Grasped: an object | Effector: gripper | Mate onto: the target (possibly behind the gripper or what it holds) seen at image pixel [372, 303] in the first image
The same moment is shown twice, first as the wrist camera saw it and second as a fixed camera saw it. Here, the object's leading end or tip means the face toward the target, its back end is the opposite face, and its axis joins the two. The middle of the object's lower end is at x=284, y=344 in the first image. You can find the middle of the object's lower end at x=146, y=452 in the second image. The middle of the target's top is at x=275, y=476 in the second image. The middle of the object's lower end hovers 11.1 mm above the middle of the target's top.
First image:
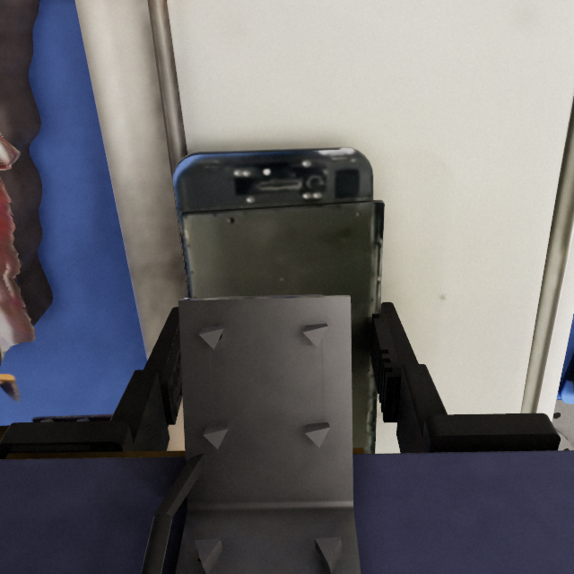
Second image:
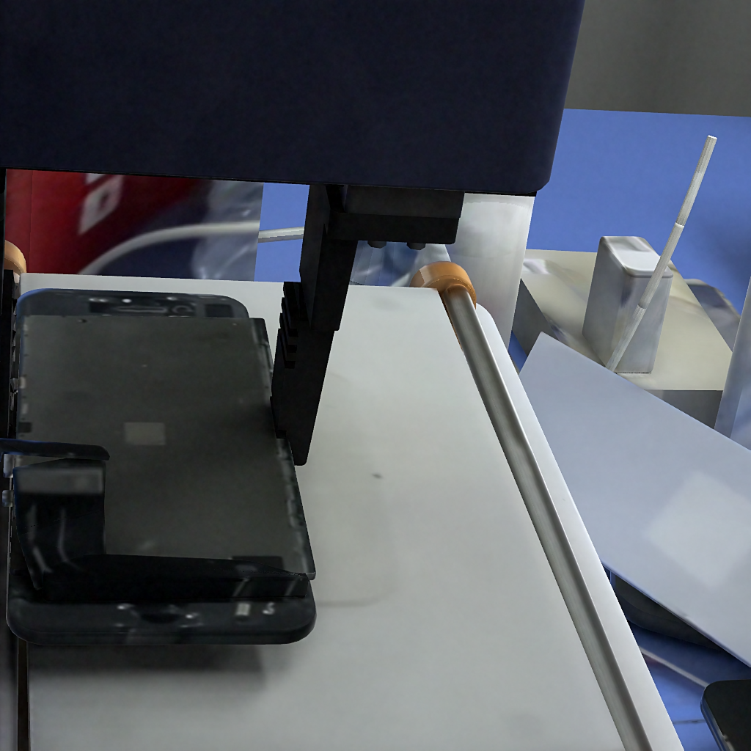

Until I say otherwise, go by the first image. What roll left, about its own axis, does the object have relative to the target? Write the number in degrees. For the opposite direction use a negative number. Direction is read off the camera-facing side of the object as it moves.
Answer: -1

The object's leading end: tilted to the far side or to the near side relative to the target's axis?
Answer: near side

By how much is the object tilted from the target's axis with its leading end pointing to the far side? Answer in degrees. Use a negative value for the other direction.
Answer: -2

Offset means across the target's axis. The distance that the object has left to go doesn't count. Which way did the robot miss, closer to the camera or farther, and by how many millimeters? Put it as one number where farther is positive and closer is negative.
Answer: +5.7 mm

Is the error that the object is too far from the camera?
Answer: Yes

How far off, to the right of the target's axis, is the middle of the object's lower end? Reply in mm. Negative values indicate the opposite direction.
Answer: -30.9

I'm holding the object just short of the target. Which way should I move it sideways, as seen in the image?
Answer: Right.

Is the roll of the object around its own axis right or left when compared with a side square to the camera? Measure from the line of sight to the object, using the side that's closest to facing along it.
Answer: left
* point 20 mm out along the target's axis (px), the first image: x=380, y=334
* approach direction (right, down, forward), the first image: [0.01, -0.45, 0.89]
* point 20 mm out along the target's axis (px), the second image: x=284, y=400
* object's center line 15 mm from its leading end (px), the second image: x=150, y=394
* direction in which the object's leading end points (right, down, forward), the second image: [-0.12, 0.85, 0.52]
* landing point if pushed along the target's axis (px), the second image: x=143, y=495
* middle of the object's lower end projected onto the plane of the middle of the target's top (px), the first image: x=284, y=327
